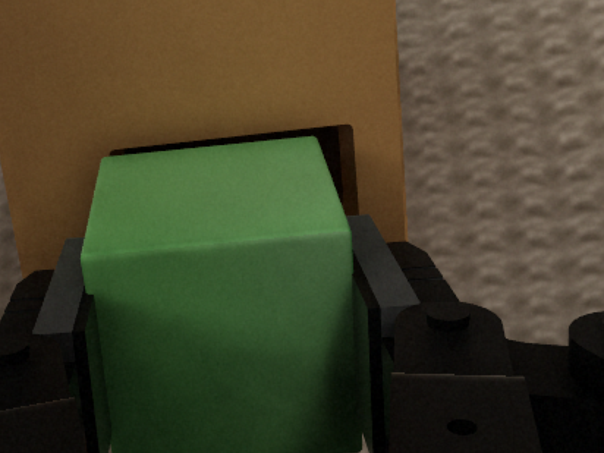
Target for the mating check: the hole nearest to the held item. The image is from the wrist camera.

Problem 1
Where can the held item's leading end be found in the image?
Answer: [218, 242]

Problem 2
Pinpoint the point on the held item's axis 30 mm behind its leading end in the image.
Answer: [225, 336]

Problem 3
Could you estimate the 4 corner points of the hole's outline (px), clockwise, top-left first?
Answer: [108, 150], [352, 123], [367, 340], [141, 363]

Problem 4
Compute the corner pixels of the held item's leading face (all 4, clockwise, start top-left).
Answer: [100, 155], [316, 133], [328, 322], [127, 341]

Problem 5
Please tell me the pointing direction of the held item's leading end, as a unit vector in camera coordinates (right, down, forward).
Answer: [-0.01, -0.35, 0.94]

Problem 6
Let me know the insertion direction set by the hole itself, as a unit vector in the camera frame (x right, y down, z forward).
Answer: [0.00, -0.31, 0.95]

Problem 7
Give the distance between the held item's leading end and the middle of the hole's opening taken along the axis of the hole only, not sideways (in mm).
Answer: 1.4 mm

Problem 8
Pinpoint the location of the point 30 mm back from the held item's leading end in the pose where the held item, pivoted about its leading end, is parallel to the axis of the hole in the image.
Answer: [223, 329]

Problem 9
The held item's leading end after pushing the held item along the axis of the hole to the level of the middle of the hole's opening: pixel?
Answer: [218, 238]

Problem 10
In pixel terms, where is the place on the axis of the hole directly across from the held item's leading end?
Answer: [242, 251]

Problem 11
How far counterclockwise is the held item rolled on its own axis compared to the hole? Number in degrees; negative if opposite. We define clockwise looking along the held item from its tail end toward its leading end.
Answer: -1

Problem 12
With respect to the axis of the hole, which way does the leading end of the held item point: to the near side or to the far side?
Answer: near side

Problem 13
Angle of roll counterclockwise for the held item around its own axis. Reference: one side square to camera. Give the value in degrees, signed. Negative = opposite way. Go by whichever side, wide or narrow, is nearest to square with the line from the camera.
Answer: 1

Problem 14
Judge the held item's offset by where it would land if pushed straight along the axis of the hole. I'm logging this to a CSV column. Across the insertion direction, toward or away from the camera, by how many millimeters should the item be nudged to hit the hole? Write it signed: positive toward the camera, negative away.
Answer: -2.2

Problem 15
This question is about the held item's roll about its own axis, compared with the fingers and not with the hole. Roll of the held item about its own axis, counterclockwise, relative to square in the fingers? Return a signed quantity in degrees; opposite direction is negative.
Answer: 1
